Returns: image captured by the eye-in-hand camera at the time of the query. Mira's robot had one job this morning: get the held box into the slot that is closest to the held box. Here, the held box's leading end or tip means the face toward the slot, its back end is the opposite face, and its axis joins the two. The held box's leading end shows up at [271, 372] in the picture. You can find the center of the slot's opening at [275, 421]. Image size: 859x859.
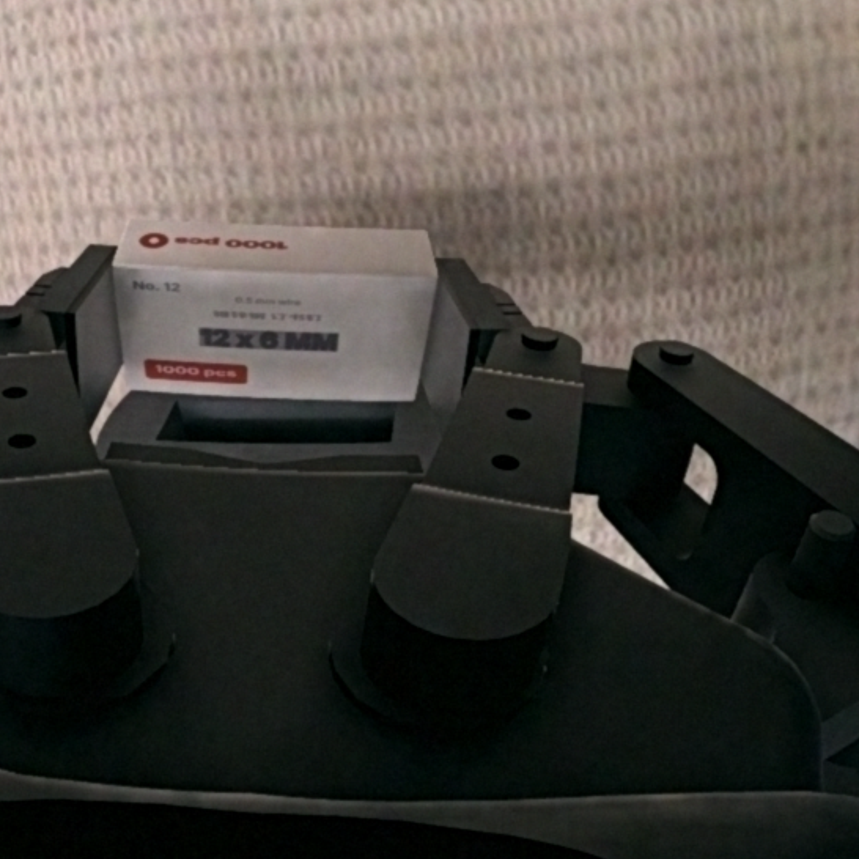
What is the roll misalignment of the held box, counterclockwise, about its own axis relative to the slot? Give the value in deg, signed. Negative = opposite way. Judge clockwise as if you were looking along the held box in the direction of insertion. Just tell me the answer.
10
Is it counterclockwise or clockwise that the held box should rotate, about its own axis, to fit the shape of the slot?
Clockwise
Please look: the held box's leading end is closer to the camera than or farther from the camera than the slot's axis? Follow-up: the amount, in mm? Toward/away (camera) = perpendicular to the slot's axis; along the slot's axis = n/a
19 mm closer
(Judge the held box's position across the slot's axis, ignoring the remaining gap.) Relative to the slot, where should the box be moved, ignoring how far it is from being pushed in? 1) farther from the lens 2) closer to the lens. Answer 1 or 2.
1
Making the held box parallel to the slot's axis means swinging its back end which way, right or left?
Left
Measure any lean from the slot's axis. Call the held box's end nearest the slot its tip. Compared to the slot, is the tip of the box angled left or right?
Left.
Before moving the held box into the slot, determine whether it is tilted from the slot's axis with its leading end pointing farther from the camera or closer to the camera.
Farther
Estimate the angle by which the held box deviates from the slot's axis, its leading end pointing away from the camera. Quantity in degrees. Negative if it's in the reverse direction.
10
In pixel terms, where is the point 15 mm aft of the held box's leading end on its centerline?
[273, 314]
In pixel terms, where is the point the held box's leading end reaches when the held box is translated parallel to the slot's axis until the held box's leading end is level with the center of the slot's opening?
[294, 472]
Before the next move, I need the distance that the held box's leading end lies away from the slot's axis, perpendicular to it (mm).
19
